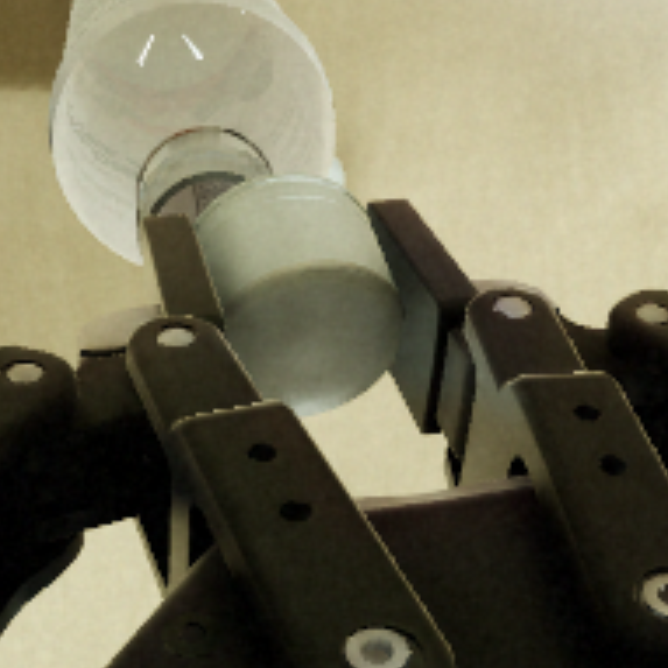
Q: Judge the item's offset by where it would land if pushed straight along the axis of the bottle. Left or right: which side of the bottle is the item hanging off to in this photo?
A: right

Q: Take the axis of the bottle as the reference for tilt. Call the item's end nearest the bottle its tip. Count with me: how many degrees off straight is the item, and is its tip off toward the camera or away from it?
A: 13 degrees, toward the camera.
